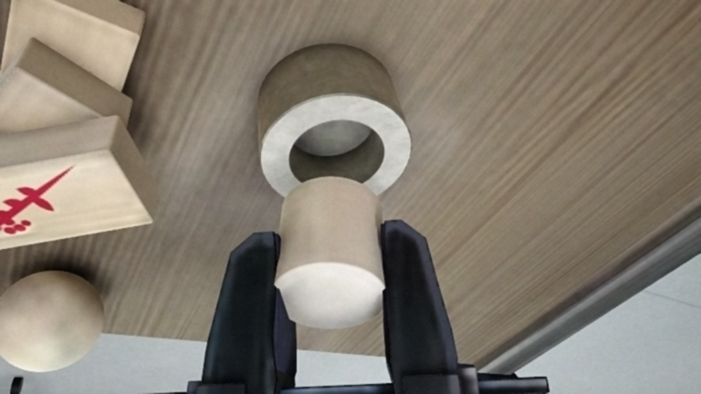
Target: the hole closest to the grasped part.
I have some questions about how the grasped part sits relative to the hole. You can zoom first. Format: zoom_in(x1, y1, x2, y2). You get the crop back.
zoom_in(130, 30, 430, 330)
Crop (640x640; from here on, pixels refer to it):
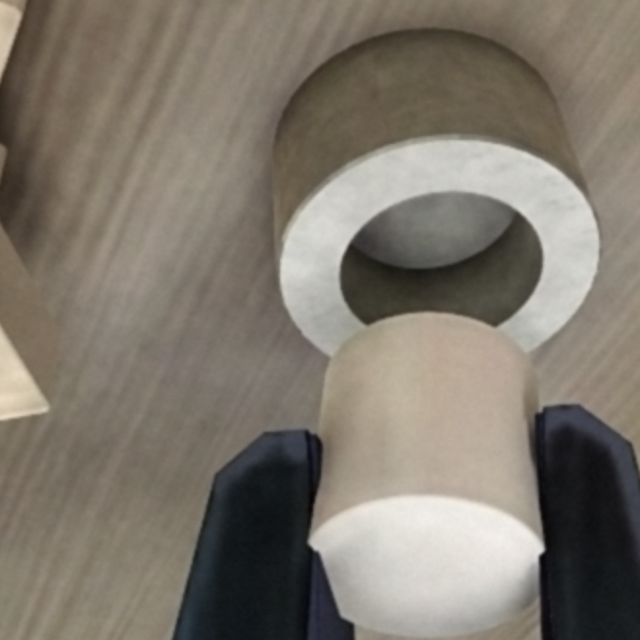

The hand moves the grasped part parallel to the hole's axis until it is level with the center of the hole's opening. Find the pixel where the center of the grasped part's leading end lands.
[415, 287]

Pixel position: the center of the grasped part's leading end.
[431, 389]

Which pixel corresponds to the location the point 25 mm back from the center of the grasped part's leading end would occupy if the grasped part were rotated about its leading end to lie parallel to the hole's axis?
[456, 543]

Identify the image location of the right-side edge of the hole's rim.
[543, 255]

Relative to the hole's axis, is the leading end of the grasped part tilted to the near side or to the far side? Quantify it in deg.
Far side, 3 deg

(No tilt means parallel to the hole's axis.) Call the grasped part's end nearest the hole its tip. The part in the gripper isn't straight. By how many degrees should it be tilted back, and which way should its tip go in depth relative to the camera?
3°, tip toward the camera

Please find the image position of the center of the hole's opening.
[442, 273]

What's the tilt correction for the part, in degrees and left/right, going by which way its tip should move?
8° left

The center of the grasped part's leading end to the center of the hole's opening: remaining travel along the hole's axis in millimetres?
20 mm

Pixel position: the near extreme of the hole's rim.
[429, 193]

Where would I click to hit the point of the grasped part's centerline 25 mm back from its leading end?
[426, 540]

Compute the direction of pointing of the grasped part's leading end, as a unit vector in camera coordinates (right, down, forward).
[0.00, -0.70, 0.71]

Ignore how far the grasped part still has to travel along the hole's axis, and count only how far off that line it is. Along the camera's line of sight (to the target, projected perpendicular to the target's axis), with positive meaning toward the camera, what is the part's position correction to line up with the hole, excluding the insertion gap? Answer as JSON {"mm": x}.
{"mm": 2}
